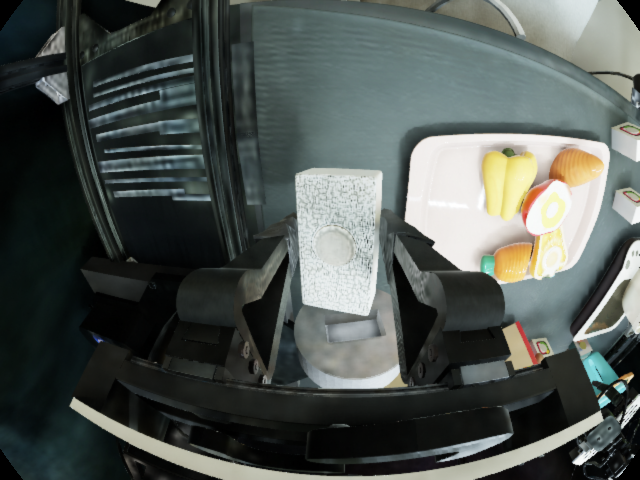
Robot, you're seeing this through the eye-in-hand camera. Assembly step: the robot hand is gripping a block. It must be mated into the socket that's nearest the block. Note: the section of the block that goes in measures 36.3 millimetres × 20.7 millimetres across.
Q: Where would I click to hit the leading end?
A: (339, 299)

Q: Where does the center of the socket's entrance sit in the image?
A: (354, 325)

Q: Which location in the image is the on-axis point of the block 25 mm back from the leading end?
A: (340, 259)

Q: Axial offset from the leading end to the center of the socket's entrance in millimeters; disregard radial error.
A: 39.6 mm

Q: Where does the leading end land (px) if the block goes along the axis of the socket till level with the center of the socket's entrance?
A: (338, 340)

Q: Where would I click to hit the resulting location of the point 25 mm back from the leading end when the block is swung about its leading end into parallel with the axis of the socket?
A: (340, 264)

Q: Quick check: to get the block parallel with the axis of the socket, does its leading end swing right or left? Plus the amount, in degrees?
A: 1 degree left

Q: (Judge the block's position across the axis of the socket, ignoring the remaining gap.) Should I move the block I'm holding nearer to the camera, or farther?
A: I should move it farther.

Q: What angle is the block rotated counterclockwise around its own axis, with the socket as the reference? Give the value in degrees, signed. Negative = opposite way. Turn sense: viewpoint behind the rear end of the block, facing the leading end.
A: -25

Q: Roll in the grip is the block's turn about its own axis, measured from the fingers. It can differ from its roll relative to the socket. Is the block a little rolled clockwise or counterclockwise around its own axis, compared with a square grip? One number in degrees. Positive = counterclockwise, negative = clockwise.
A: -15

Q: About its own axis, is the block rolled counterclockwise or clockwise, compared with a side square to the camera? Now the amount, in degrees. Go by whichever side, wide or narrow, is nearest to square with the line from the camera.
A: 15 degrees clockwise

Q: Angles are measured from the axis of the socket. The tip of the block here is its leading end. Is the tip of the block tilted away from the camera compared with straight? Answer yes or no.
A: no

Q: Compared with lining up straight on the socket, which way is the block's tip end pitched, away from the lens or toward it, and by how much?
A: Toward the lens, 11°

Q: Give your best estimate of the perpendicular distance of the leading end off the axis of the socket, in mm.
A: 16.6
